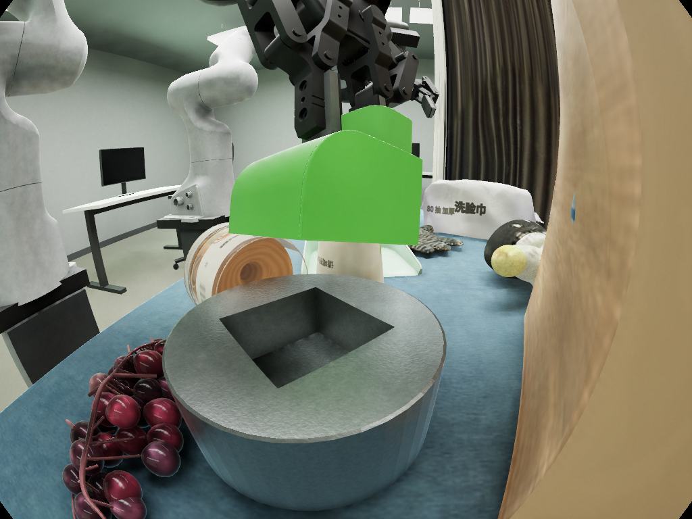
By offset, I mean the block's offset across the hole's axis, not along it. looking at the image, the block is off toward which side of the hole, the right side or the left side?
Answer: the right side
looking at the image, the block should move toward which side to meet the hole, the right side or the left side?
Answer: the left side
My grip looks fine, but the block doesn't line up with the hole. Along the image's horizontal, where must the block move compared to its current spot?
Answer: To the left of it.
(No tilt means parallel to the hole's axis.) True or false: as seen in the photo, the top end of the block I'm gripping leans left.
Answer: False
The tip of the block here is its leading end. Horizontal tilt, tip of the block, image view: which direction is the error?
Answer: Left
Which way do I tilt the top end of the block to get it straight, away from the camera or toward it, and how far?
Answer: Toward the camera, 13 degrees
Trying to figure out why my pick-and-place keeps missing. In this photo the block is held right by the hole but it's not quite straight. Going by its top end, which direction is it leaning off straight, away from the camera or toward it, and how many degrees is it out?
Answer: Away from the camera, 13°
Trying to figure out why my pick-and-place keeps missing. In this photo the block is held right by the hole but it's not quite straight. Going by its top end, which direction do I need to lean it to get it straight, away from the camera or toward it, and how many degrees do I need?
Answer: Toward the camera, 13°
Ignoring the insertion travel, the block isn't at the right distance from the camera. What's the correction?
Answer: Bring it closer to the camera.
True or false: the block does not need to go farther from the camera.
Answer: True
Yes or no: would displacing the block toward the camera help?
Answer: Yes
